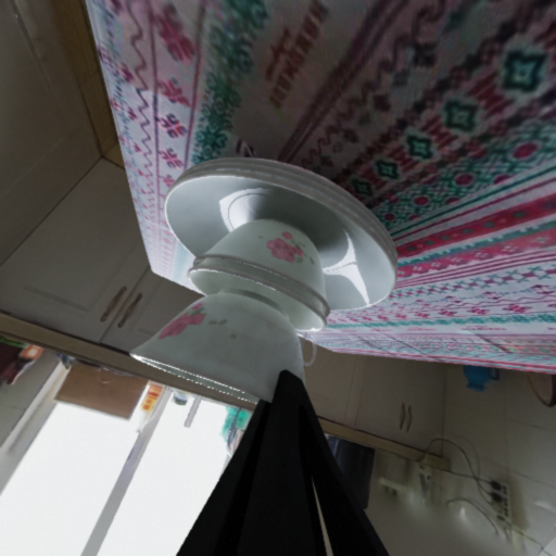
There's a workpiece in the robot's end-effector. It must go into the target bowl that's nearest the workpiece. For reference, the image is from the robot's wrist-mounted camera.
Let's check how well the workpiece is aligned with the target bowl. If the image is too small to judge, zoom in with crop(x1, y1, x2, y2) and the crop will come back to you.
crop(110, 220, 350, 460)
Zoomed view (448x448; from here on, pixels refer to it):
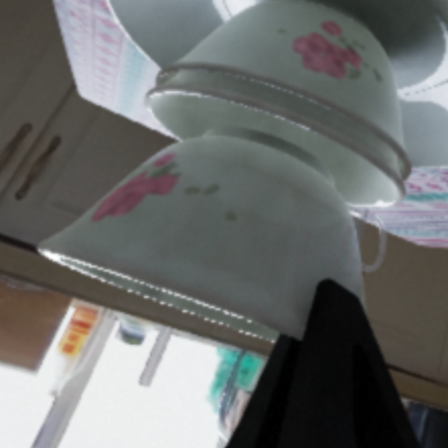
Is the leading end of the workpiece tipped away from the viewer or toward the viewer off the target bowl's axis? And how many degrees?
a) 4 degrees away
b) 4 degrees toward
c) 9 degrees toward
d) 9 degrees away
d
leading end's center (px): (267, 165)
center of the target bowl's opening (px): (271, 158)
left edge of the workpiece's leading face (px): (201, 140)
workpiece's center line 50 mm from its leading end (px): (214, 301)
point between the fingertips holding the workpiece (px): (329, 290)
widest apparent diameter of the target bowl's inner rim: 260 px
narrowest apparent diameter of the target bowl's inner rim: 64 px
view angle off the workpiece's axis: 69 degrees
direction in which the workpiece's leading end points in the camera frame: [0.29, -0.81, 0.51]
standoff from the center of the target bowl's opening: 4.9 mm
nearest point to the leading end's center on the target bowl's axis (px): (267, 169)
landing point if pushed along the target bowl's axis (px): (272, 153)
